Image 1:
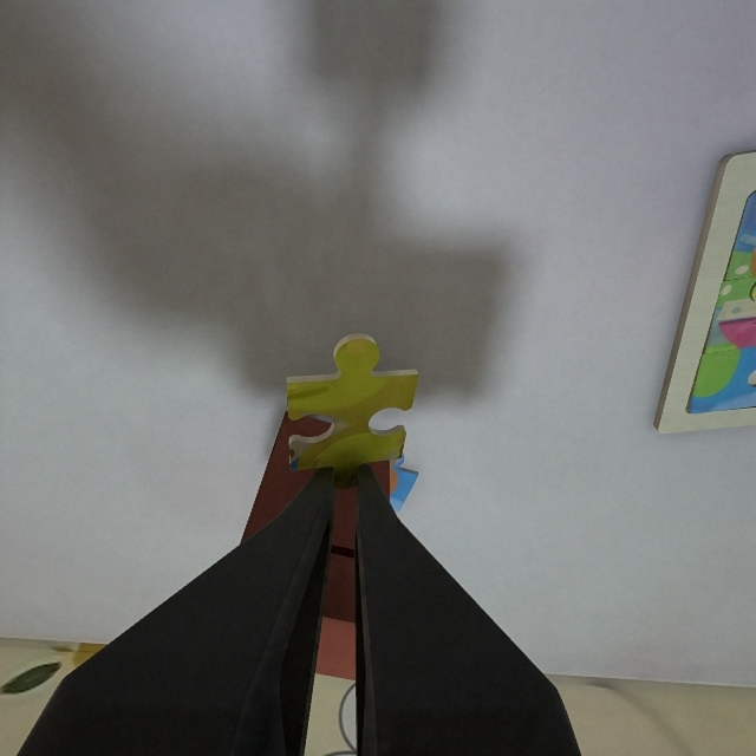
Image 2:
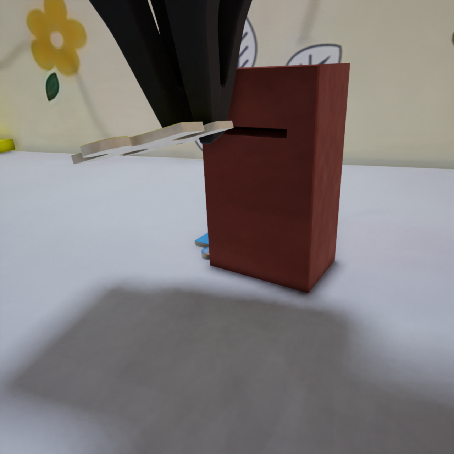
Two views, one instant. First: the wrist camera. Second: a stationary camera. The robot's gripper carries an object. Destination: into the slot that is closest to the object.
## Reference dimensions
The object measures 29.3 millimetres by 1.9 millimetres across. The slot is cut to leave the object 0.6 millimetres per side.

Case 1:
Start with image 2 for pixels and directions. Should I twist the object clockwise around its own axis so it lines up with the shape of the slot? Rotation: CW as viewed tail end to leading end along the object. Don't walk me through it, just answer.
Yes

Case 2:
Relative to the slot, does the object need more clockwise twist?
Yes.

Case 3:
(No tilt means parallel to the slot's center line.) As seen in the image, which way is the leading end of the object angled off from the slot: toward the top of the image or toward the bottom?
bottom

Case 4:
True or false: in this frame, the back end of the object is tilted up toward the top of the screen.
True

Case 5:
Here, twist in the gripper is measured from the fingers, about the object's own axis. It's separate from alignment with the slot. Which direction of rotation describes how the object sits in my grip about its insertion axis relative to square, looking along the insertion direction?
Counterclockwise

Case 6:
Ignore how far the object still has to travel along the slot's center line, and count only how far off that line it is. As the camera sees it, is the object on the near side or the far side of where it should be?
the near side

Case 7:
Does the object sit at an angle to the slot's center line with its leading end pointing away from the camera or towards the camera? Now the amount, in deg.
14° away

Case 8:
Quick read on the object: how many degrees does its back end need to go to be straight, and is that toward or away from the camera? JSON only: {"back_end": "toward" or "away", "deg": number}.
{"back_end": "away", "deg": 14}
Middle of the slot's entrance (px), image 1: [324, 547]
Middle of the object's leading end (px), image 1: [344, 486]
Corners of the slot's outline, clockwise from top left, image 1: [279, 532], [368, 552], [368, 561], [277, 541]
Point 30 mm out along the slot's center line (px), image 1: [350, 486]
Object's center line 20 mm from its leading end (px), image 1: [349, 436]
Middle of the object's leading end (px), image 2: [201, 135]
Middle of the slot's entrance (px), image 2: [249, 131]
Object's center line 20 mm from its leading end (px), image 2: [168, 139]
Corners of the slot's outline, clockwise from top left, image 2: [216, 125], [286, 129], [286, 138], [216, 133]
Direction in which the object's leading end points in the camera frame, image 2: [0.35, -0.26, 0.90]
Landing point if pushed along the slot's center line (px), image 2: [254, 121]
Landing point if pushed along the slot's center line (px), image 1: [315, 555]
